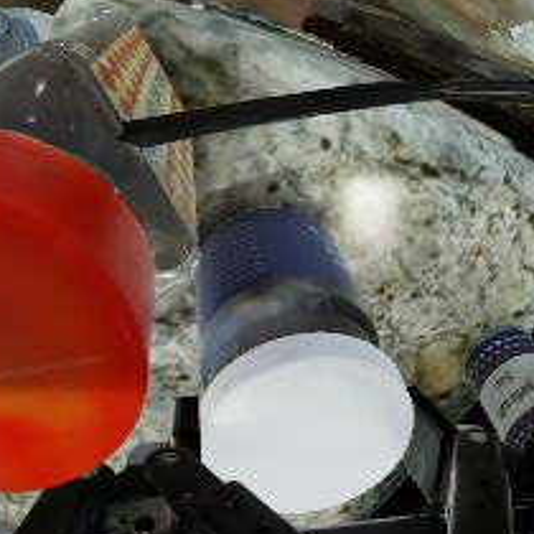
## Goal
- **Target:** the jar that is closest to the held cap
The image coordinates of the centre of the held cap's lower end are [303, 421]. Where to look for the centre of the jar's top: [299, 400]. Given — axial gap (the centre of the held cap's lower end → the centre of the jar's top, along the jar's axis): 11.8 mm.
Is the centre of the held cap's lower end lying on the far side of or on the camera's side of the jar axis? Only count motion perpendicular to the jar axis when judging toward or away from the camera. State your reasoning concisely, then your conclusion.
Leading end at [303, 421], jar at [299, 400]
Gap along the axis ≈ 11.8 mm
Pushed straight on, it lands at [296, 393]
Its miss has a component of 7.4 px towards the camera
Scale that way ≈ 2.04 px/mm
Offset = 7.4 / 2.04 = 3.6 mm
Answer: camera's side

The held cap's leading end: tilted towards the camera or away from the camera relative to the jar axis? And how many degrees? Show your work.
If it were straight, the held cap would be seen about 51° from end-on
It's seen about 44° from end-on
Its rear end leans 51 - 44 = 7° towards the camera, so its leading end points away from the camera
Answer: away, 7 degrees
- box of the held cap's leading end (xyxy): [196, 331, 405, 489]
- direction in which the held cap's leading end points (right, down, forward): [-0.03, -0.57, 0.82]
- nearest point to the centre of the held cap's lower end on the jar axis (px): [306, 428]
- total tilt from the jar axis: 7 degrees
